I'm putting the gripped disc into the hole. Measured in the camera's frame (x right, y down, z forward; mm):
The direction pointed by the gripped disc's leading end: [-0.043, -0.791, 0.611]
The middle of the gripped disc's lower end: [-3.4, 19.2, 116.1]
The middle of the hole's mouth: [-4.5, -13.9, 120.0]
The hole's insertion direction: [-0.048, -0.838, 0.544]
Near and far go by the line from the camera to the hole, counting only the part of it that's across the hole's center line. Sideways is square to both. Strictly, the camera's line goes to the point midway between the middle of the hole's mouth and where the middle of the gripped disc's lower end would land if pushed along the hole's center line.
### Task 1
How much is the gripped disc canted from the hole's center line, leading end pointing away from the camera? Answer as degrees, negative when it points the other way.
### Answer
5
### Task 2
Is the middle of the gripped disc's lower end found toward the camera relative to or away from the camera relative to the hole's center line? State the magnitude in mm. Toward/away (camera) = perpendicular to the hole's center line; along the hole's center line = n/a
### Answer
away, 14.8 mm
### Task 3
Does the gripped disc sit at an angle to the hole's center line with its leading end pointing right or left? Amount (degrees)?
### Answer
0°
